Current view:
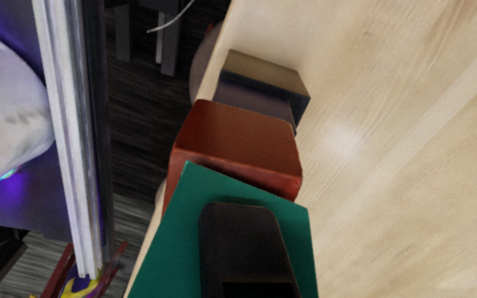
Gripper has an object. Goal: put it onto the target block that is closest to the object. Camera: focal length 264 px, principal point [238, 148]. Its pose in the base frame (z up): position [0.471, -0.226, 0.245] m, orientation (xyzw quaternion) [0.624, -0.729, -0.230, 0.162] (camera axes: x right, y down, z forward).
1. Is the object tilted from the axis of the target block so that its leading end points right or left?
right
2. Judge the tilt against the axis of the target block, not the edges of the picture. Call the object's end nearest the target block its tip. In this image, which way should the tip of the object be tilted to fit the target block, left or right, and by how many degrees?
Left, 4 degrees
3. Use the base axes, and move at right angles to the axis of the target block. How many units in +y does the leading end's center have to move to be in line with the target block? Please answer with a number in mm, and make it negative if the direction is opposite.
1.4
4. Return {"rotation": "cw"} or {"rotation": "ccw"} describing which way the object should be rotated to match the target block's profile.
{"rotation": "ccw"}
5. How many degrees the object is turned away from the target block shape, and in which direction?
8° clockwise
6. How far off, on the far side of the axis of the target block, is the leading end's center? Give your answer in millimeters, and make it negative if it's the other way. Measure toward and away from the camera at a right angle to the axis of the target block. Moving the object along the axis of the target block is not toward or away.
-2.5
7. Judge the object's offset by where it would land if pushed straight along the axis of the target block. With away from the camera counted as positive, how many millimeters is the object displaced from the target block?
-2.5 mm
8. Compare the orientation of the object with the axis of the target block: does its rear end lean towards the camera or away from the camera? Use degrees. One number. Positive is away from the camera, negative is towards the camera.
4
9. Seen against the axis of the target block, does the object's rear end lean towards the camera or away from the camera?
away
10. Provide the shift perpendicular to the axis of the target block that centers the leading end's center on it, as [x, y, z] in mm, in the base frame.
[-2.2, 1.4, 0.0]
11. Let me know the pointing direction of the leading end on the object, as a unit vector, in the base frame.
[0.04, -0.08, -1.00]
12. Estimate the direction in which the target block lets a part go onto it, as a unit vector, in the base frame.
[0.00, 0.00, -1.00]
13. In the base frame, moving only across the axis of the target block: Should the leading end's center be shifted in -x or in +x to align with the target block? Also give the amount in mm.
-x, 2.2 mm
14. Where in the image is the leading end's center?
[224, 221]
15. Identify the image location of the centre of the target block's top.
[224, 211]
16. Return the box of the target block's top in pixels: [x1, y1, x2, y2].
[157, 146, 306, 259]
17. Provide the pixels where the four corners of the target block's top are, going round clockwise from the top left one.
[169, 146], [306, 180], [265, 259], [157, 237]
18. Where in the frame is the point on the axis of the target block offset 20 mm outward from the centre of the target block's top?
[218, 254]
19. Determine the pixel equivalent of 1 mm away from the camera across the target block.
1.7
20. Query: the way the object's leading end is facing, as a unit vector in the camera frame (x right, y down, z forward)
[0.13, -0.58, 0.81]
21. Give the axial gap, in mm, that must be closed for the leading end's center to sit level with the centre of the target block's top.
7.6 mm
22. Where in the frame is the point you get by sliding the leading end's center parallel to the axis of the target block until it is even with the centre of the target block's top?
[226, 207]
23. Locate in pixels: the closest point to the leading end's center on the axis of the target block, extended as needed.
[222, 226]
